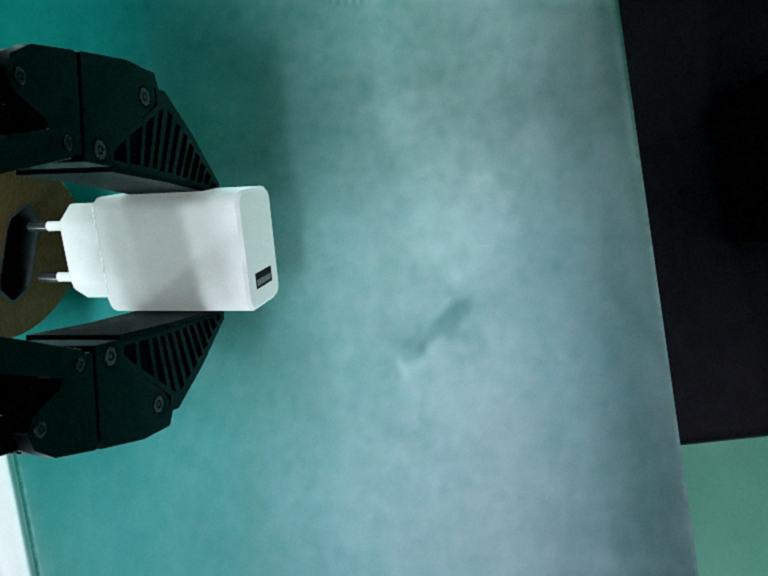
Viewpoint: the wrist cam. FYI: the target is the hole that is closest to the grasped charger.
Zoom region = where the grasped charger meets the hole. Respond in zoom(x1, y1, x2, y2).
zoom(0, 80, 370, 450)
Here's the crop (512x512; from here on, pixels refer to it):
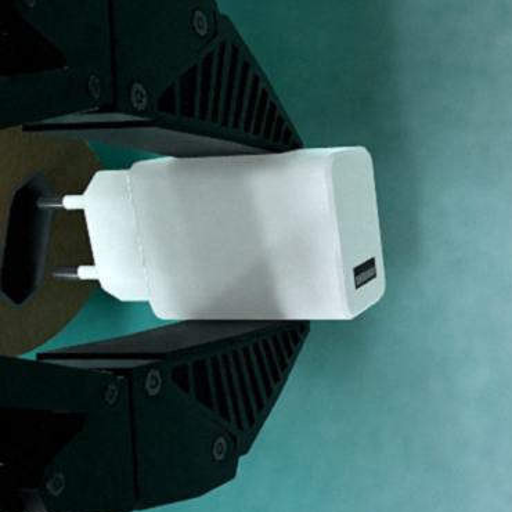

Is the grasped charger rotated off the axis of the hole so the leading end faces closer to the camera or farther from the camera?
Farther

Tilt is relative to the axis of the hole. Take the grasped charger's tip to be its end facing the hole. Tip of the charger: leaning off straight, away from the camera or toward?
Away

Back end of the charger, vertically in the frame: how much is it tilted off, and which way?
13.0°, up

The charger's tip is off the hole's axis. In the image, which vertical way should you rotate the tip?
Up

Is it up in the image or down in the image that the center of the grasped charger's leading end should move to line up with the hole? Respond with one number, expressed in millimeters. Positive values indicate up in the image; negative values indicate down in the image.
-1.9

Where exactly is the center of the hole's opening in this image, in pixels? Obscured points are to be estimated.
[27, 241]

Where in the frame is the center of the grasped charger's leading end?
[46, 238]

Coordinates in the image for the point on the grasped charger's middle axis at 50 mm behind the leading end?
[215, 234]

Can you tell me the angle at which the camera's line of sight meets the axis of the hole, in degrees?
49.6°

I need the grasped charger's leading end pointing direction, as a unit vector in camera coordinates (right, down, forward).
[-0.98, 0.01, 0.22]

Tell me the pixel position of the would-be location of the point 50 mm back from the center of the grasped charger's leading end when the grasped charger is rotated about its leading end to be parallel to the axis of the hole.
[217, 281]

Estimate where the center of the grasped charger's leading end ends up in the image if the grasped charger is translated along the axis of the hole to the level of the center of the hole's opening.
[28, 233]
